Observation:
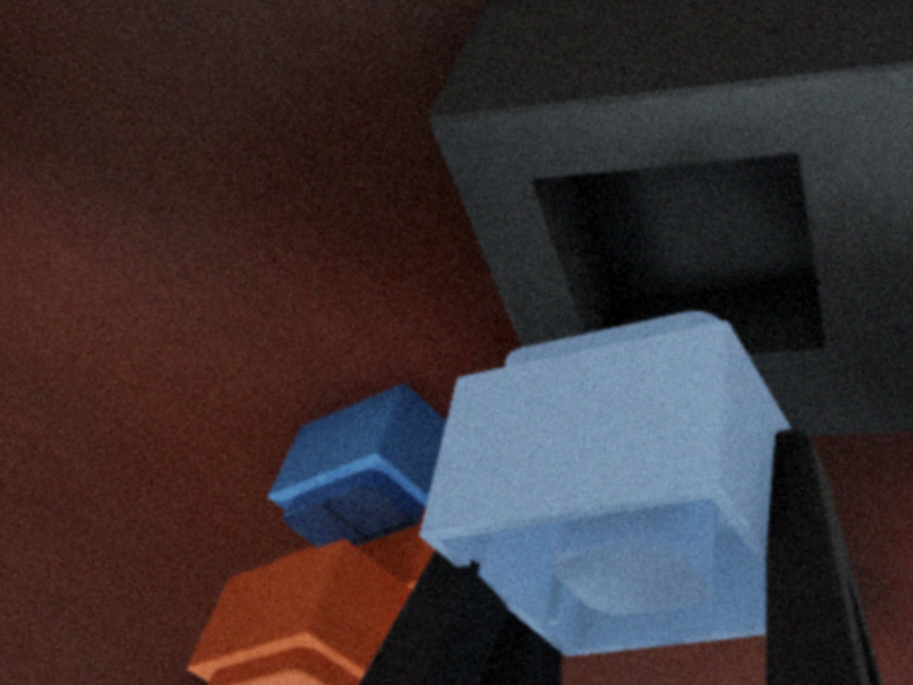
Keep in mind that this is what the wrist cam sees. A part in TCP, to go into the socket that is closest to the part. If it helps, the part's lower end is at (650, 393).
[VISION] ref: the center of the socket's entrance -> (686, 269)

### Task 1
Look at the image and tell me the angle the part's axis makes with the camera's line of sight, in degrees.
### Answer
55

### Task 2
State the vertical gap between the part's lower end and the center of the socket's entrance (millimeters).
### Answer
24

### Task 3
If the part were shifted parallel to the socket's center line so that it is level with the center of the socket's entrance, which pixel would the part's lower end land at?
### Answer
(671, 262)

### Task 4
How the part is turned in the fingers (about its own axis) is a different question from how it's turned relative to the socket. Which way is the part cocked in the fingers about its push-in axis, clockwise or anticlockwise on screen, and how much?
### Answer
anticlockwise, 7°

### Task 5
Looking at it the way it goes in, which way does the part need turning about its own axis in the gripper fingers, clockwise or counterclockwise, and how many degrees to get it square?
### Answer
7° clockwise

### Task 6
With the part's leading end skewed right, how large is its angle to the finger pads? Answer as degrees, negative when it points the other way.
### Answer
0

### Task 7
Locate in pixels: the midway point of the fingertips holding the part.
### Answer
(656, 465)

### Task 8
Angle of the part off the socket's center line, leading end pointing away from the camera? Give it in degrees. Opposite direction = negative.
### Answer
-7

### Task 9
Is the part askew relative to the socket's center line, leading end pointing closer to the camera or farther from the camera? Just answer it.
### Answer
Closer

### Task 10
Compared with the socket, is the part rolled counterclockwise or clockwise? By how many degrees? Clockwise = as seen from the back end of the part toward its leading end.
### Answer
11° counterclockwise

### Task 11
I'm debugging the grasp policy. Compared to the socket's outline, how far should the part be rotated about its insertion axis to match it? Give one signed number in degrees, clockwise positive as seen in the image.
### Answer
11°

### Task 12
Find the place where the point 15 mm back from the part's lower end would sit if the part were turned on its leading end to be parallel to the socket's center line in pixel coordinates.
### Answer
(632, 497)

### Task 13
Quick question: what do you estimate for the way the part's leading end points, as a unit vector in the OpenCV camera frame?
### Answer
[0.05, -0.77, 0.64]

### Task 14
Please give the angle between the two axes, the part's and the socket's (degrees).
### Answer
8
